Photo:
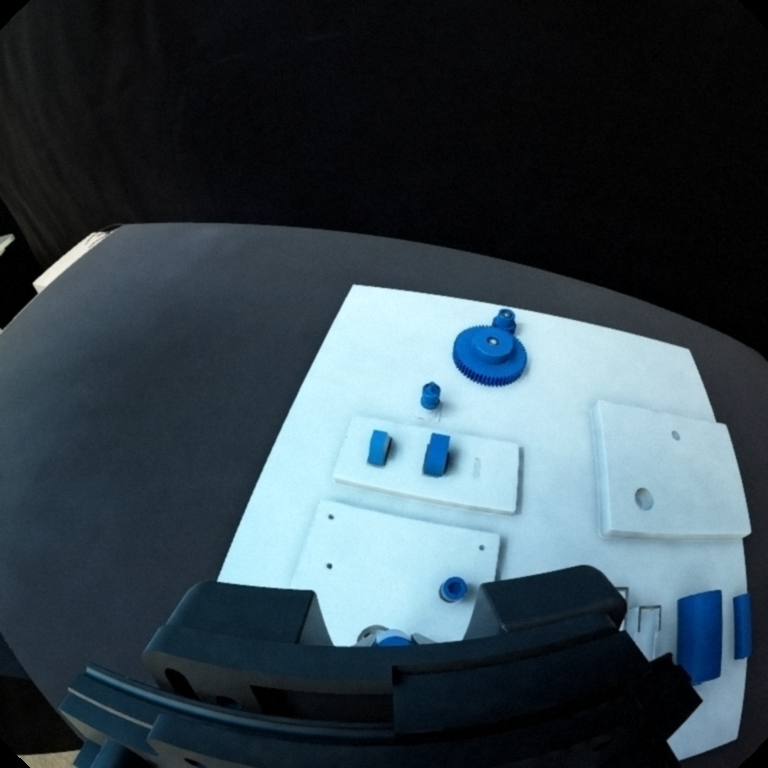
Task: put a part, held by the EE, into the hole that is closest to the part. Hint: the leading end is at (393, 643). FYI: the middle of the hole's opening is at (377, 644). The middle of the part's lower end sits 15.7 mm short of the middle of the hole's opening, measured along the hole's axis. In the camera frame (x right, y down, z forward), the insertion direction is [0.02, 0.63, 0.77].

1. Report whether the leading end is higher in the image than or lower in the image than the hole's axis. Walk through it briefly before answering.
Leading end at (393, 643), hole at (377, 644)
Gap along the axis ≈ 15.7 mm
Pushed straight in, it lands at (393, 642)
Its miss has a component of 1.7 px up in the image
Scale that way ≈ 1.75 px/mm
Offset = 1.7 / 1.75 = 1.0 mm
Answer: Higher
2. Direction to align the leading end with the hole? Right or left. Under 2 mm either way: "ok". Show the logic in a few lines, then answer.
Leading end at (393, 643), hole at (377, 644)
Gap along the axis ≈ 15.7 mm
Pushed straight in, it lands at (393, 642)
Its miss has a component of 16.5 px right
Scale that way ≈ 1.91 px/mm
Offset = 16.5 / 1.91 = 8.6 mm
Answer: Left
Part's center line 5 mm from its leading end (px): (393, 644)
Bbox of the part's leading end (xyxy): [377, 629, 410, 658]
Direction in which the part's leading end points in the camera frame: [0.02, 0.58, 0.81]
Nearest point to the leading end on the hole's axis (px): (376, 645)
